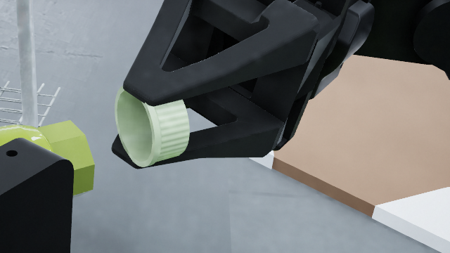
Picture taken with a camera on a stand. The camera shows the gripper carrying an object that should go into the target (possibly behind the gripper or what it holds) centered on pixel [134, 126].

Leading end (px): [76, 158]
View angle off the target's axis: 65°
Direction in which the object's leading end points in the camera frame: [0.78, -0.22, 0.59]
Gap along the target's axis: 30.3 mm
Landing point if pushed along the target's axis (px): [153, 137]

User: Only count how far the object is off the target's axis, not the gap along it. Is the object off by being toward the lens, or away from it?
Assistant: Toward the lens, 13.3 mm.

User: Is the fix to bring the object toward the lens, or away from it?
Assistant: Away from the lens, 13.3 mm.

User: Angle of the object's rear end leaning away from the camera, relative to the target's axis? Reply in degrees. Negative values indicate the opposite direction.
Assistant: -5
